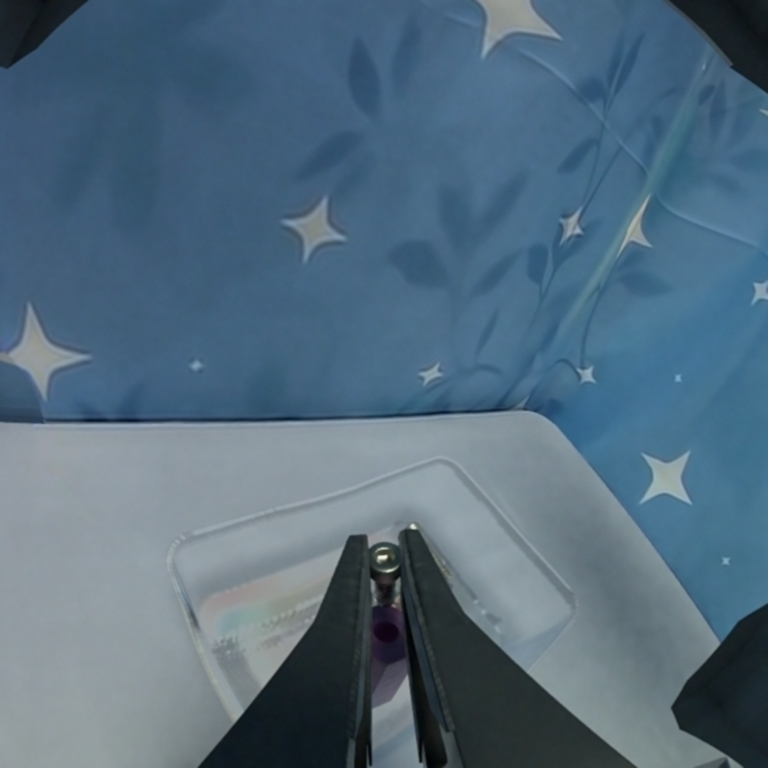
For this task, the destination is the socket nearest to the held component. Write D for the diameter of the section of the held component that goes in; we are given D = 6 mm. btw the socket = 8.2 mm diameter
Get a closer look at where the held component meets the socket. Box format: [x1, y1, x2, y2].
[300, 490, 460, 650]
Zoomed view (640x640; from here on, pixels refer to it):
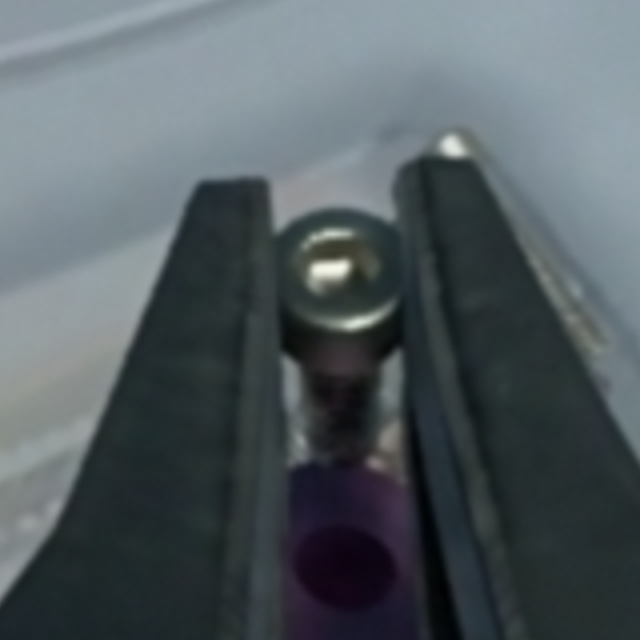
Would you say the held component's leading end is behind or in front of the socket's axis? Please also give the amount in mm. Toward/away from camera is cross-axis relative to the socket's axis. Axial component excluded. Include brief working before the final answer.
Leading end at x=341, y=439, socket at x=345, y=567
Gap along the axis ≈ 5.4 mm
Pushed straight in, it lands at x=326, y=478
Its miss has a component of 77.2 px away from the viewer
Scale that way ≈ 9.74 px/mm
Offset = 77.2 / 9.74 = 7.9 mm
Final answer: behind, 7.9 mm
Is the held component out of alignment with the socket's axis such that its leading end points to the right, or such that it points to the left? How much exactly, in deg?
right, 8 degrees
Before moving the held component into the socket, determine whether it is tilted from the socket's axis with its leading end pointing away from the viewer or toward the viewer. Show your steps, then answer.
Leading end at x=341, y=439
20 mm back along its center line: x=339, y=318
If it were straight, that would be at x=404, y=267
The difference has a component of 58.9 px toward the viewer
At about 9.93 px/mm, that's 58.9 / 9.93 = 5.9 mm
Its rear end leans asin(5.9 / 20) = 17° that way, so its leading end points away from the viewer
Final answer: away
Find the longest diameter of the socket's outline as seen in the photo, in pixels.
109 px
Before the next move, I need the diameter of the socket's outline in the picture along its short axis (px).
83 px
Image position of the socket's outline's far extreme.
x=360, y=529
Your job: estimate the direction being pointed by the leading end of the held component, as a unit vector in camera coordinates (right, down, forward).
[0.01, 0.84, 0.55]
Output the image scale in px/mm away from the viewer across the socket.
10.1
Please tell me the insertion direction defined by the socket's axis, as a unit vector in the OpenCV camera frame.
[-0.22, 0.92, 0.32]
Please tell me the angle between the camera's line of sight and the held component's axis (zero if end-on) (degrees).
25 degrees
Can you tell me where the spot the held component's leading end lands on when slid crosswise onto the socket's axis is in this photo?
x=362, y=529
